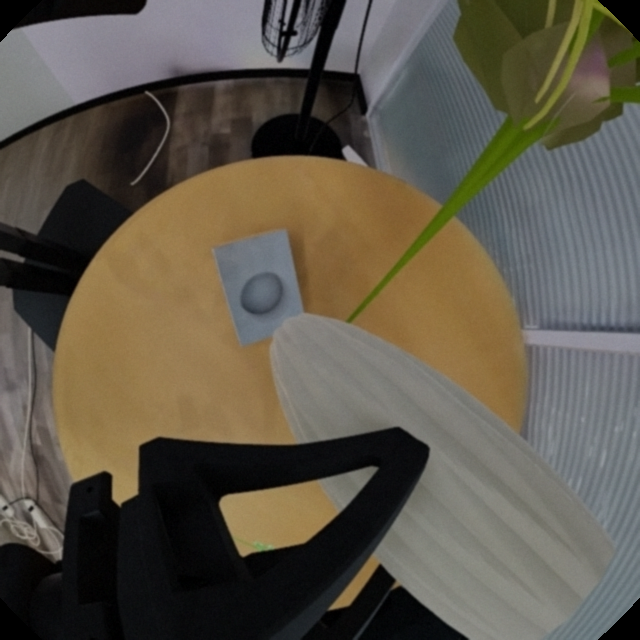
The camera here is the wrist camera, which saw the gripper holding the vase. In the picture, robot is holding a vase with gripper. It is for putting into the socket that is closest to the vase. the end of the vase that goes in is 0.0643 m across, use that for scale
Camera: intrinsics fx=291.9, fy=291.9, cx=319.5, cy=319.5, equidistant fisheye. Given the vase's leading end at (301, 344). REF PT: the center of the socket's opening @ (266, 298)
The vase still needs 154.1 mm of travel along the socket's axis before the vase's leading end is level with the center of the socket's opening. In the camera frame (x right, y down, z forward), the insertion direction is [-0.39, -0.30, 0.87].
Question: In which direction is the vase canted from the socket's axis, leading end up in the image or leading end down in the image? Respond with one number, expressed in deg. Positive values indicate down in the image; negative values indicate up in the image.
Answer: 0

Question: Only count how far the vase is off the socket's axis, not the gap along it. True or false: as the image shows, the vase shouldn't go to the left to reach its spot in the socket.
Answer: True

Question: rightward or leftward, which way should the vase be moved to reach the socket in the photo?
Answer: rightward
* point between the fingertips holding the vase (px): (415, 490)
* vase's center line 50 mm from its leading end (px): (328, 373)
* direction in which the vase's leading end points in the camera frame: [-0.39, -0.29, 0.87]
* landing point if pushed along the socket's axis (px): (260, 298)
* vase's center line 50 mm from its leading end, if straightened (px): (328, 373)
